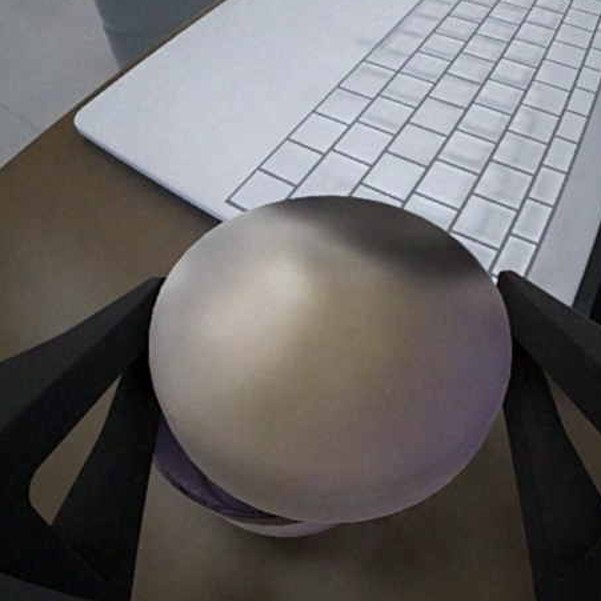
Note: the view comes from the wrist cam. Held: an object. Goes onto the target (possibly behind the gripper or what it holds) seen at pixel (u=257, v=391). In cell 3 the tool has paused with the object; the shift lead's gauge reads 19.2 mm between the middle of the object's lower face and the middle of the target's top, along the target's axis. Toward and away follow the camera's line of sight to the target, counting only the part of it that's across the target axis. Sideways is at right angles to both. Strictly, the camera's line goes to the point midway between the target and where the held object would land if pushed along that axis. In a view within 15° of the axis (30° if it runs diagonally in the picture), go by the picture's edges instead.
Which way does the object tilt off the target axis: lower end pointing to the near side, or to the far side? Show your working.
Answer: Lower end at (330, 359)
10 mm back along its center line: (330, 335)
If it were straight, that would be at (325, 340)
The difference has a component of 2.9 px to the far side
At about 4.66 px/mm, that's 2.9 / 4.66 = 0.6 mm
Its top leans asin(0.6 / 10) = 3° that way, so its lower end points to the near side
Final answer: near side
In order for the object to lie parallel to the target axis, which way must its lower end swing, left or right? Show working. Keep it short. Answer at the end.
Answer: Lower end at (330, 359)
10 mm back along its center line: (330, 335)
If it were straight, that would be at (325, 340)
The difference has a component of 6.1 px right
At about 5.17 px/mm, that's 6.1 / 5.17 = 1.2 mm
Its top leans asin(1.2 / 10) = 7° that way, so its lower end points left
Final answer: right
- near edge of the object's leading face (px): (410, 507)
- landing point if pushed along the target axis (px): (337, 389)
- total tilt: 8 degrees
